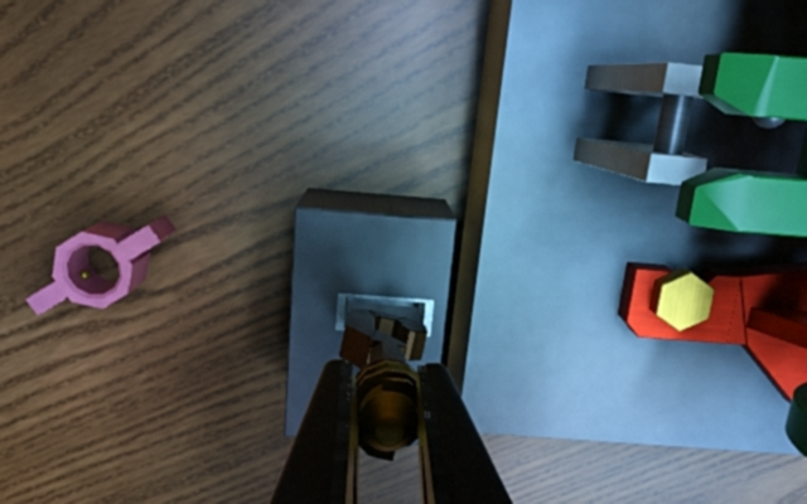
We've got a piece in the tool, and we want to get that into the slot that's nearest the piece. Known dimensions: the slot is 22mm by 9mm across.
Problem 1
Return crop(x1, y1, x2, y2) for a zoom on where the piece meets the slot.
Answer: crop(240, 234, 510, 504)
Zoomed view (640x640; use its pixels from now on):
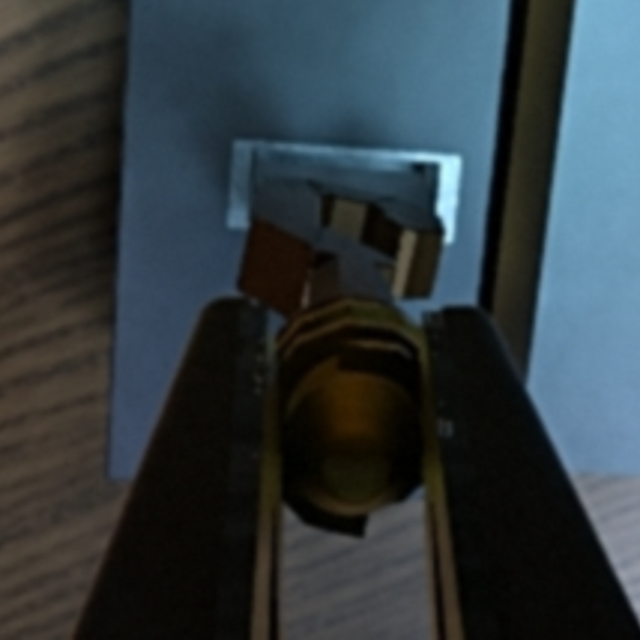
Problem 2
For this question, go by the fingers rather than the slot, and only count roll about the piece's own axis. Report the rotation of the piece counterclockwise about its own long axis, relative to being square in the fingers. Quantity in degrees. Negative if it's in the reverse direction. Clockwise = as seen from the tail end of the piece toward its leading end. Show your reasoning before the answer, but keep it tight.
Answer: Across its leading end, its midline runs from [284, 207] to [402, 233]
Square in the fingers, that would run from [282, 223] to [403, 217]
So it's rolled about 15° clockwise
=> -15
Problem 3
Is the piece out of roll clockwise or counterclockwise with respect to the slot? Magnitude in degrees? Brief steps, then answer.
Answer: Across its leading end, its midline runs from [284, 207] to [402, 233]
Matched to the slot, that would run from [282, 216] to [403, 224]
So it's rolled about 8° clockwise
=> clockwise, 8°
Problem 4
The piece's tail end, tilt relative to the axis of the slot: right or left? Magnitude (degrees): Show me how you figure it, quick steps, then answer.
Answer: Leading end at [343, 220]
50 mm back along its center line: [349, 354]
If it were straight, that would be at [347, 433]
The difference has a component of 3.8 px right
At about 11.91 px/mm, that's 3.8 / 11.91 = 0.3 mm
Its tail end leans asin(0.3 / 50) = 0° that way
=> 0°
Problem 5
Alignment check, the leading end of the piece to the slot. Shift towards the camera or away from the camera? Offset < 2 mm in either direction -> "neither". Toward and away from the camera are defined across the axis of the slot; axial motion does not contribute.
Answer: towards
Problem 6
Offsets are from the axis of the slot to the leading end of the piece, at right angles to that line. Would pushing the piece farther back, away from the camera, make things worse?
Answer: Yes
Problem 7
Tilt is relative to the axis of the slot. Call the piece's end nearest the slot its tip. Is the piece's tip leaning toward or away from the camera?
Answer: It's leaning away from the camera.
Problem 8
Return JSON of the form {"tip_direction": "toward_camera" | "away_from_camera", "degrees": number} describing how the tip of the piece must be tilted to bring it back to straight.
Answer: {"tip_direction": "toward_camera", "degrees": 8}
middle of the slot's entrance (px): [344, 192]
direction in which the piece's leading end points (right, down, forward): [-0.04, -0.11, 0.99]
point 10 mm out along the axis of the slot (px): [344, 223]
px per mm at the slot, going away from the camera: 8.1
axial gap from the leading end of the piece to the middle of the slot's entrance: 1.4 mm
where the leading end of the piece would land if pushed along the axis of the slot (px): [343, 216]
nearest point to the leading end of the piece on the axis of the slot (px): [344, 196]
